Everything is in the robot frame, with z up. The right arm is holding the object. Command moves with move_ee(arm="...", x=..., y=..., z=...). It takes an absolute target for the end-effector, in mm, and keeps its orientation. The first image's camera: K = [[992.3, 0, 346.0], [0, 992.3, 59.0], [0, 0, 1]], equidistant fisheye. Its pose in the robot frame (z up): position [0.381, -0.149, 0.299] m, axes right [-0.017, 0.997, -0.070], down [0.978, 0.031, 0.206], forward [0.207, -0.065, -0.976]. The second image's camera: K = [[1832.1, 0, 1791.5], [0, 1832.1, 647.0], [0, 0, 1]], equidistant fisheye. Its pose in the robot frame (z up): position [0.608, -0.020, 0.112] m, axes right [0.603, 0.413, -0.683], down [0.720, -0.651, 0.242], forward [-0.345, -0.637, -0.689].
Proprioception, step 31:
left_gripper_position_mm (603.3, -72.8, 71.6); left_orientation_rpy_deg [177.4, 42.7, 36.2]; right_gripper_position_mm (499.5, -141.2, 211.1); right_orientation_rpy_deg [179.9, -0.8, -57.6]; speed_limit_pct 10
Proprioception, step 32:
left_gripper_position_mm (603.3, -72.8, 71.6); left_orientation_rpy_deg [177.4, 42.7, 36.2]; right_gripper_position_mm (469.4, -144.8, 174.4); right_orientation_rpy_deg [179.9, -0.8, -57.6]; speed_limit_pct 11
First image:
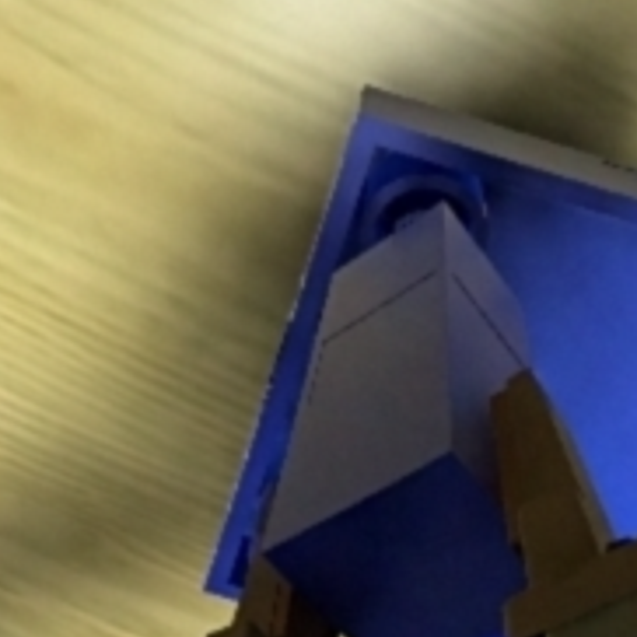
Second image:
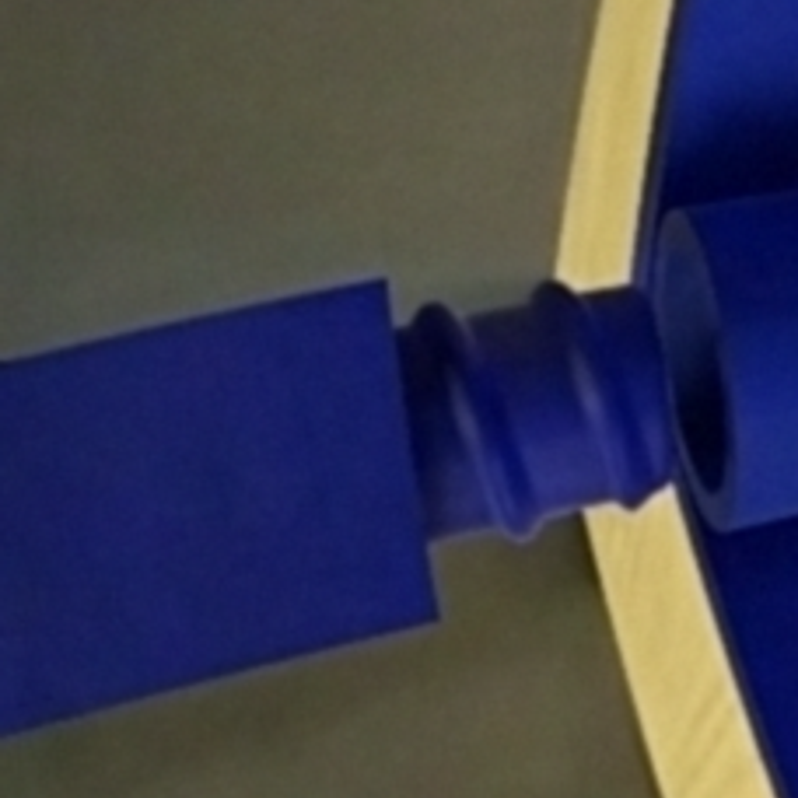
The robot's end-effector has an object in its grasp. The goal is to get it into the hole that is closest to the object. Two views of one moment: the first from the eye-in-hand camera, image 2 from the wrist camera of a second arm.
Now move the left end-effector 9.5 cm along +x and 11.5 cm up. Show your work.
Now at (603.3, -72.8, 71.6)
Move by (95.0, 0.0, 115.0)
x: 603.3 + 95.0 = 698.3
y: -72.8 + 0.0 = -72.8
z: 71.6 + 115.0 = 186.6
So: move_ee(arm="left", x=698.3, y=-72.8, z=186.6)

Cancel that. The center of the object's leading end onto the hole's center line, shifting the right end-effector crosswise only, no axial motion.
move_ee(arm="right", x=467.6, y=-145.5, z=174.4)

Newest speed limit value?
11%
